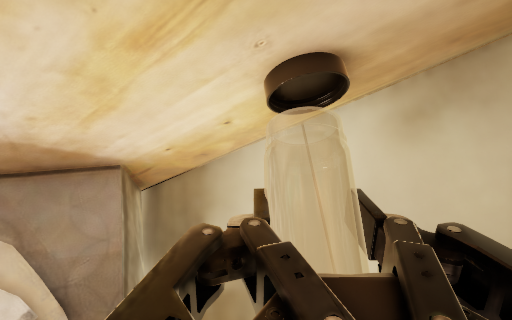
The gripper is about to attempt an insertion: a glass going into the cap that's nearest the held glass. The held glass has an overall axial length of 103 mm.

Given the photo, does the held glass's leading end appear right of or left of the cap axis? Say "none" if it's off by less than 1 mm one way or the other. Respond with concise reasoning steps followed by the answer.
Leading end at (303, 128), cap at (307, 95)
Gap along the axis ≈ 19.8 mm
Pushed straight in, it lands at (296, 98)
Its miss has a component of 11.1 px left
Scale that way ≈ 1.68 px/mm
Offset = 11.1 / 1.68 = 6.6 mm
=> left

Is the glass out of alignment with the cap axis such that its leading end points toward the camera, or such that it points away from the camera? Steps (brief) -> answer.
If it were straight, the glass would be seen about 69° from end-on
It's seen about 59° from end-on
Its tail end leans 69 - 59 = 10° toward the camera, so its leading end points away from the camera
=> away

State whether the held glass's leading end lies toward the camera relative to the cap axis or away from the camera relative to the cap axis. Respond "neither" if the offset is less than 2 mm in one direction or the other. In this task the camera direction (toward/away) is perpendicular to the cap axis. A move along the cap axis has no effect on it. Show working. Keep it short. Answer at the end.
Leading end at (303, 128), cap at (307, 95)
Gap along the axis ≈ 19.8 mm
Pushed straight in, it lands at (296, 98)
Its miss has a component of 0.0 px away from the camera
Scale that way ≈ 0.75 px/mm
Offset = 0.0 / 0.75 = 0.0 mm
=> neither

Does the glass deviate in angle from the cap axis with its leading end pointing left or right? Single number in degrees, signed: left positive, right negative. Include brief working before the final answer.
Leading end at (303, 128)
50 mm back along its center line: (311, 211)
If it were straight, that would be at (322, 212)
The difference has a component of 10.2 px left
At about 1.91 px/mm, that's 10.2 / 1.91 = 5.3 mm
Its tail end leans asin(5.3 / 50) = 6° that way, so its leading end points right
=> -6

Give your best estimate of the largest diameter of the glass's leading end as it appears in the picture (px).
77

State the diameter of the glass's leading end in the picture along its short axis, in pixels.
39

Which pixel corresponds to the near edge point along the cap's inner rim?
(303, 75)

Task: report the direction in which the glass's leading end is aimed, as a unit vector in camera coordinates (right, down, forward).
[-0.01, -0.90, 0.43]

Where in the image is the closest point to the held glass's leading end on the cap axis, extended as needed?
(314, 125)

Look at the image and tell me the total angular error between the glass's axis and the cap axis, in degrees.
12

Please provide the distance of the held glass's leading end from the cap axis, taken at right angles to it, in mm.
6.6
